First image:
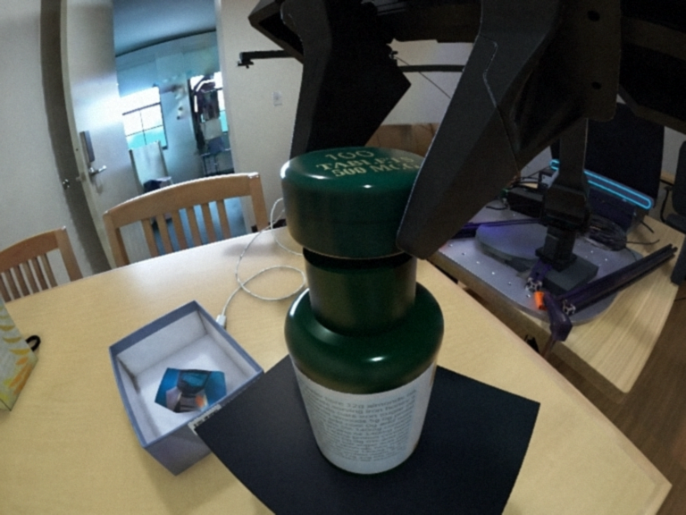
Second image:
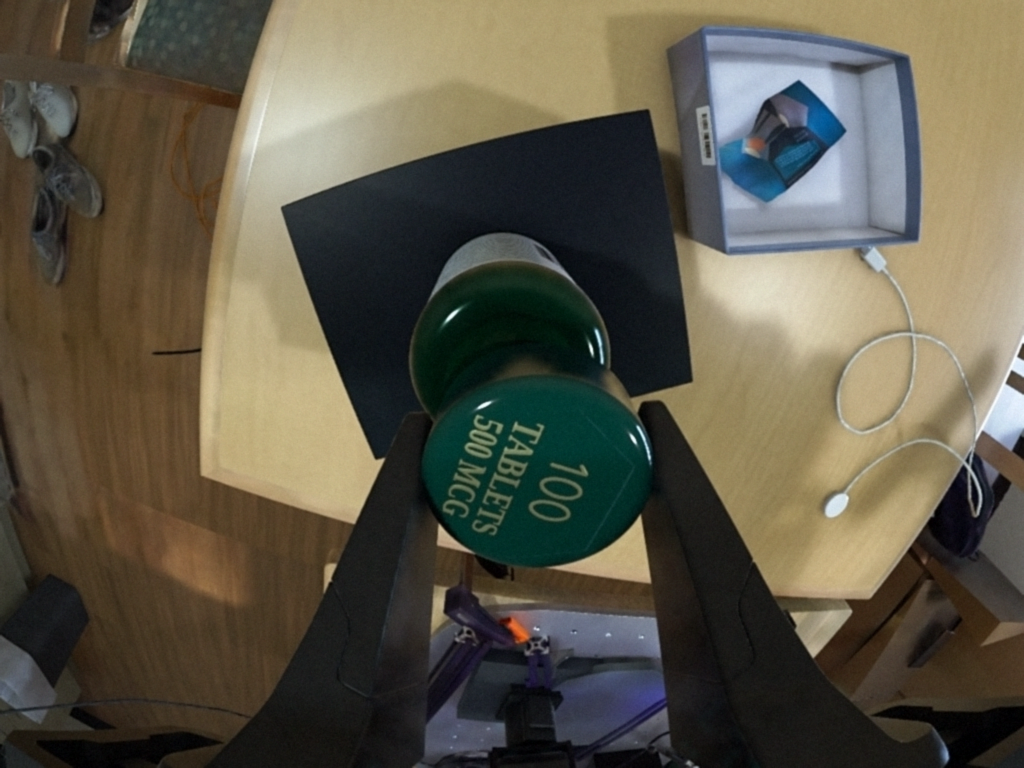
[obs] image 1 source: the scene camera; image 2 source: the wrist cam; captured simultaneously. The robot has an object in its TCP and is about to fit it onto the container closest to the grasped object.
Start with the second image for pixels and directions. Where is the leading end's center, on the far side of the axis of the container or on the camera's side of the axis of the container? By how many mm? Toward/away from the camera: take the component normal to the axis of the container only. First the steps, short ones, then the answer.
The second image: leading end at (536, 436), container at (516, 412)
The first image: leading end at (358, 222), container at (359, 243)
Let g be the gap along the axis, d the offset away from the second image's camera, and s the offset to the right in the second image
s ≈ 3.2 mm
In the second image it looks 5.0 mm out along the axis: 0.46 g + 0.89 d - 0.03 s = 5.0
In the first image it looks 5.9 mm out along the axis: 0.9 g + 0.33 d + 0.3 s = 5.9
Solving: g = 4.2 mm, d = 3.6 mm
Answer: Far side, 3.6 mm
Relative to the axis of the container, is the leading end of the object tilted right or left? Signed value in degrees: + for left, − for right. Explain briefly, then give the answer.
Leading end at (536, 436)
10 mm back along its center line: (537, 464)
If it were straight, that would be at (541, 463)
The difference has a component of 3.8 px left
At about 5.58 px/mm, that's 3.8 / 5.58 = 0.7 mm
Its tail end leans asin(0.7 / 10) = 4° that way, so its leading end points right
Answer: -4
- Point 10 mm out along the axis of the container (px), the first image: (357, 208)
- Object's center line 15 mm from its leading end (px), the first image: (358, 170)
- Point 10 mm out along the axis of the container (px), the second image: (519, 437)
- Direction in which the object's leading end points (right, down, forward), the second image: [0.02, -0.41, 0.91]
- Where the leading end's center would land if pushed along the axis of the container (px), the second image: (534, 426)
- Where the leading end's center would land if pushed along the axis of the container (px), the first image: (359, 236)
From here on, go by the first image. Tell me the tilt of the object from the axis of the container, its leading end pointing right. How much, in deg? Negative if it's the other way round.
-3
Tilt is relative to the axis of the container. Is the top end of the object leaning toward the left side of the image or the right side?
Right side
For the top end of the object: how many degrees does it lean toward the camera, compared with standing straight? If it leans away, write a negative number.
+3°
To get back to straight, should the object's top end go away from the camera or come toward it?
Away
